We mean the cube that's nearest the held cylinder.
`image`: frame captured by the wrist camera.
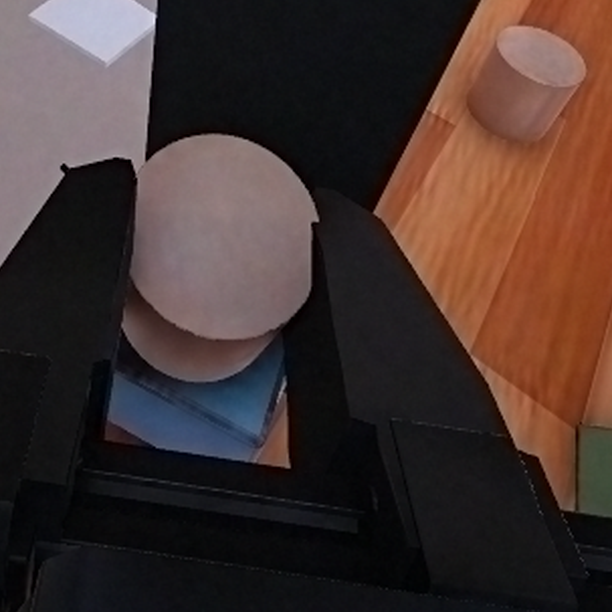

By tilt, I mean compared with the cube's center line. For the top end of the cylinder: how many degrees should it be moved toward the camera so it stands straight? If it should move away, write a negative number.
-9°

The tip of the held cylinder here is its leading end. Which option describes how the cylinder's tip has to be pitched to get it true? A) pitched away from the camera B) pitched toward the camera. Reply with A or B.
B

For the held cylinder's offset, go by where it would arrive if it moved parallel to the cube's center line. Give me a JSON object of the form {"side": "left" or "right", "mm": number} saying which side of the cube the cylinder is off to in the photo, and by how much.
{"side": "left", "mm": 4.1}

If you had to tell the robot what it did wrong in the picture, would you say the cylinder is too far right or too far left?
I'd say it's too far left.

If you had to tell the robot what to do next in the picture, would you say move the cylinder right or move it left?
I'd say move it right.

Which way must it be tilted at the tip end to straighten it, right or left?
right

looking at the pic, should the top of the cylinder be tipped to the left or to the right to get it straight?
left

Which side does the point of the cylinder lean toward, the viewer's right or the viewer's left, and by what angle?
The viewer's left, 4°
